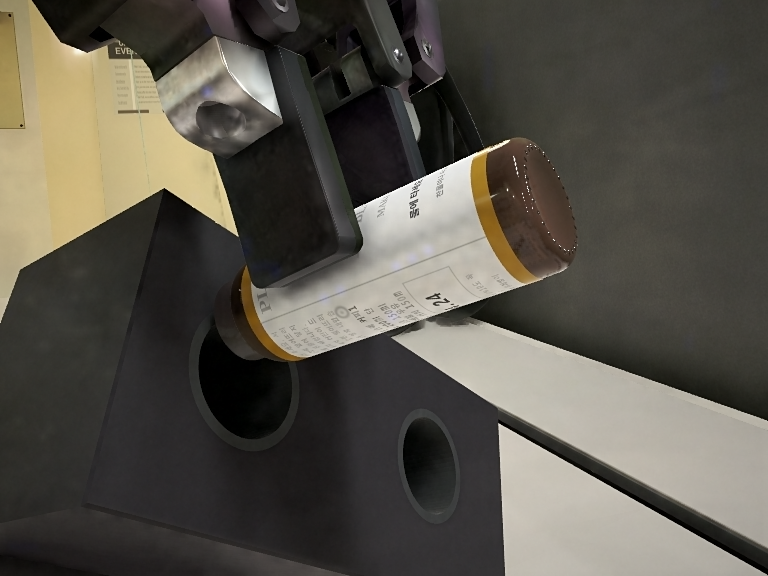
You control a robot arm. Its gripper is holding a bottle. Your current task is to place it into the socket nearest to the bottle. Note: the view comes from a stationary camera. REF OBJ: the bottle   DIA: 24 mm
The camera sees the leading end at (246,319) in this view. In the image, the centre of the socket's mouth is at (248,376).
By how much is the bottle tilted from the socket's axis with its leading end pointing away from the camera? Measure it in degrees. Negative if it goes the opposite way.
-1

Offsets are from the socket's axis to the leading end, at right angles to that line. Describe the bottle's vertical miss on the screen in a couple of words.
Too far up

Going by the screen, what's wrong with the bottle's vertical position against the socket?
It's high

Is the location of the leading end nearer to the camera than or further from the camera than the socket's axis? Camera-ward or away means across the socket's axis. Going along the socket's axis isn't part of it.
further

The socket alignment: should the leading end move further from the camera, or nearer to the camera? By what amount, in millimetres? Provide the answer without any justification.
nearer, 2.0 mm

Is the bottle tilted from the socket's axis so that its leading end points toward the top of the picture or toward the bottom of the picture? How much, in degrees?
down, 1°
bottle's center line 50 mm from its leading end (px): (439,243)
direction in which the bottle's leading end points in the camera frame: [-0.80, 0.30, 0.52]
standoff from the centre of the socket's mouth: 2.7 mm
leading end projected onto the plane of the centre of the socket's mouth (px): (237,323)
